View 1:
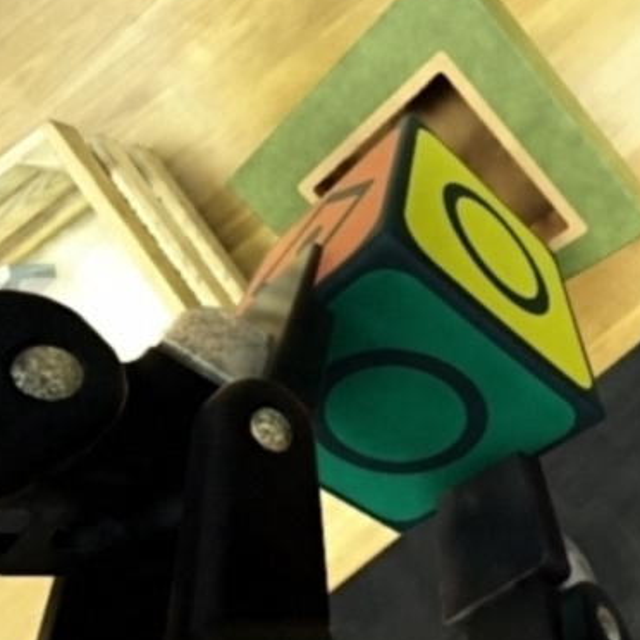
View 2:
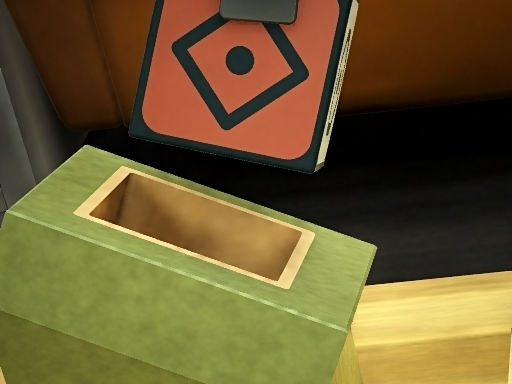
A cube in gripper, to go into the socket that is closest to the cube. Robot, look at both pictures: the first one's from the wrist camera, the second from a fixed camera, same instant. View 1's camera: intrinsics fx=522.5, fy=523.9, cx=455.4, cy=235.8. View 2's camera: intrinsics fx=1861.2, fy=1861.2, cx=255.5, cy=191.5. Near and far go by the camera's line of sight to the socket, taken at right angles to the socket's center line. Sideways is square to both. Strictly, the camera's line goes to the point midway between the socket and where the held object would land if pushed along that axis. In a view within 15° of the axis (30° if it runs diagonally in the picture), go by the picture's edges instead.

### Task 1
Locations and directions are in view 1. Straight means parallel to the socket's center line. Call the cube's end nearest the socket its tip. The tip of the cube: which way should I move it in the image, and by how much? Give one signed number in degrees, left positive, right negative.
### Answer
-12.8°

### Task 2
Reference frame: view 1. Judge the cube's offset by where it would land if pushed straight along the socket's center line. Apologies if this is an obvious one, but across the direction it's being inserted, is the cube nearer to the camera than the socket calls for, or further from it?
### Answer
further

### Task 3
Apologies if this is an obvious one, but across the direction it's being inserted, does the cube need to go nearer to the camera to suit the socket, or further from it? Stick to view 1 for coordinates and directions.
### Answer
nearer
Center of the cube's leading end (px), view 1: (414, 250)
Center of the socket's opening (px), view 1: (435, 207)
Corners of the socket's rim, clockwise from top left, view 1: (311, 189), (440, 69), (571, 227), (432, 316)
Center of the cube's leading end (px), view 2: (229, 153)
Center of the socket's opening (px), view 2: (200, 223)
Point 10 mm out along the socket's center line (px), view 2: (210, 192)
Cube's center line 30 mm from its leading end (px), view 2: (249, 52)
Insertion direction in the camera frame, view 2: [-0.30, 0.92, 0.26]
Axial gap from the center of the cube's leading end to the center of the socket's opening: 22.7 mm
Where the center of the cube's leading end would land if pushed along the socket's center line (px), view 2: (206, 224)
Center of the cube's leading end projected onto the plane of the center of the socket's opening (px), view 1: (435, 214)

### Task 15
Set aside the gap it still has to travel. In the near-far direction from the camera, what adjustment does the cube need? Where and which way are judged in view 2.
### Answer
Move it nearer the camera.
